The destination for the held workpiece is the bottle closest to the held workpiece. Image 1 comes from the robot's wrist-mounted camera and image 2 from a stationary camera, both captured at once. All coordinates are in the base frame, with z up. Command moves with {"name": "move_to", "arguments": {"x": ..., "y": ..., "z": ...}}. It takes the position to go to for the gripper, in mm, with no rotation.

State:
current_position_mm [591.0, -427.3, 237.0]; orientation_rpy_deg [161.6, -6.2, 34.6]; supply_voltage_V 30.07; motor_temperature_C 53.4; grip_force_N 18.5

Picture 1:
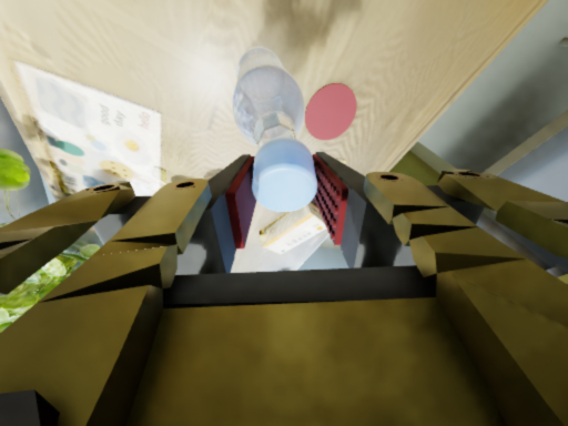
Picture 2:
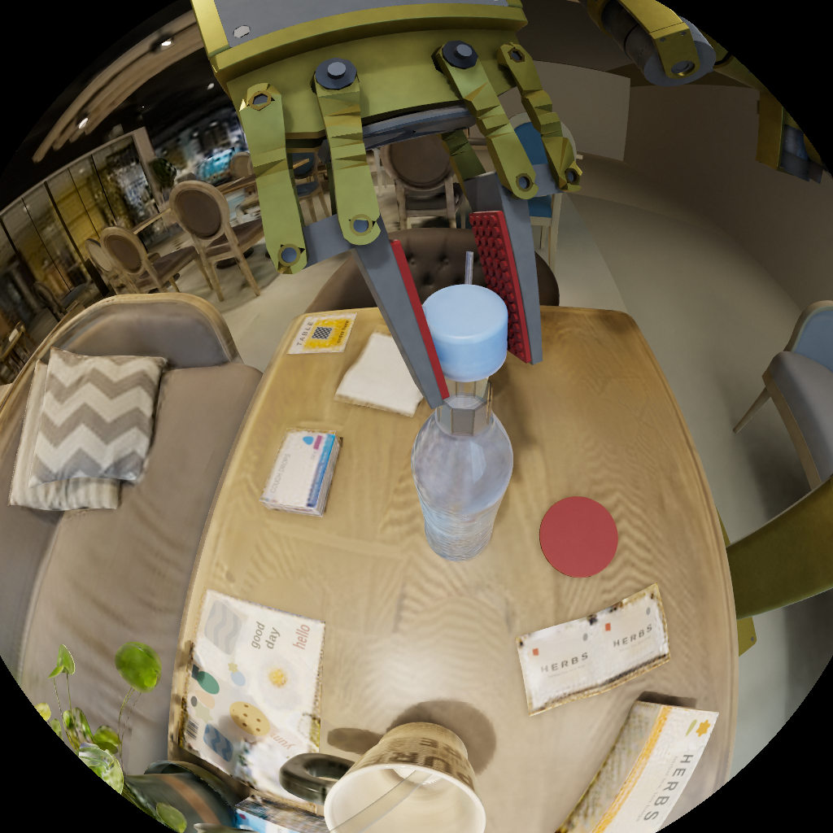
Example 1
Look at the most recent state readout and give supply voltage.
30.07 V

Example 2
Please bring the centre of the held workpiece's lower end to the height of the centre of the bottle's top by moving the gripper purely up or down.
{"name": "move_to", "arguments": {"x": 591.0, "y": -427.3, "z": 214.4}}

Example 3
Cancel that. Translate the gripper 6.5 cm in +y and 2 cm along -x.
{"name": "move_to", "arguments": {"x": 571.0, "y": -362.3, "z": 237.0}}
